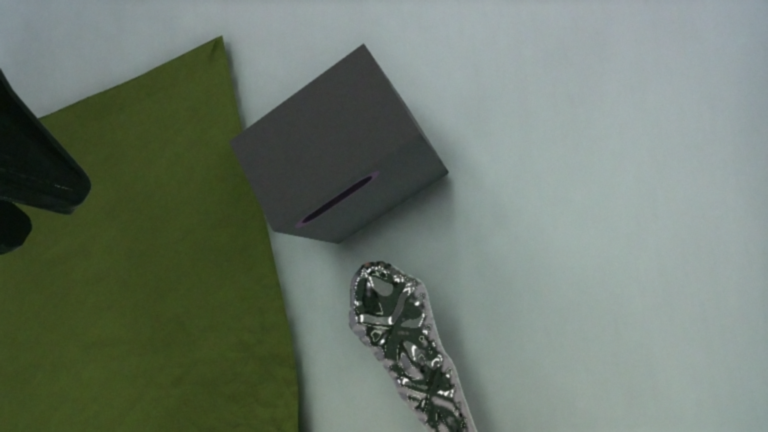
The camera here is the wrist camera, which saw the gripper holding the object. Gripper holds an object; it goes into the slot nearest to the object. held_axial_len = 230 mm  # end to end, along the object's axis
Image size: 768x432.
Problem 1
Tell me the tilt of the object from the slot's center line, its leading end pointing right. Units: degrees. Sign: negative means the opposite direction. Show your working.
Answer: Leading end at [363, 264]
30 mm back along its center line: [414, 355]
If it were straight, that would be at [412, 356]
The difference has a component of 1.8 px right
At about 3.53 px/mm, that's 1.8 / 3.53 = 0.5 mm
Its rear end leans asin(0.5 / 30) = 1° that way, so its leading end points left
So: -1

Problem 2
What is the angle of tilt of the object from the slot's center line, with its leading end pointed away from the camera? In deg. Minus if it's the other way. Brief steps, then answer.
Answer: If it were straight, the object would be seen about 79° from end-on
It's seen about 80° from end-on
Its rear end leans 80 - 79 = 1° farther from the camera, so its leading end points closer to the camera
So: -1

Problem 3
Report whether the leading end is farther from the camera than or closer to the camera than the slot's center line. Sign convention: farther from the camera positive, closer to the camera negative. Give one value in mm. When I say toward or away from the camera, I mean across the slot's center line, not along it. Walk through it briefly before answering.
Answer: Leading end at [363, 264], slot at [336, 200]
Gap along the axis ≈ 22.2 mm
Pushed straight in, it lands at [330, 203]
Its miss has a component of 0.2 px farther from the camera
Scale that way ≈ 1.09 px/mm
Offset = 0.2 / 1.09 = 0.2 mm
So: 0.2

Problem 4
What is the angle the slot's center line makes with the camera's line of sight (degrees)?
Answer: 70

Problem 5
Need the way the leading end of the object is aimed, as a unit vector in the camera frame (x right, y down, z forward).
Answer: [-0.49, -0.84, 0.24]
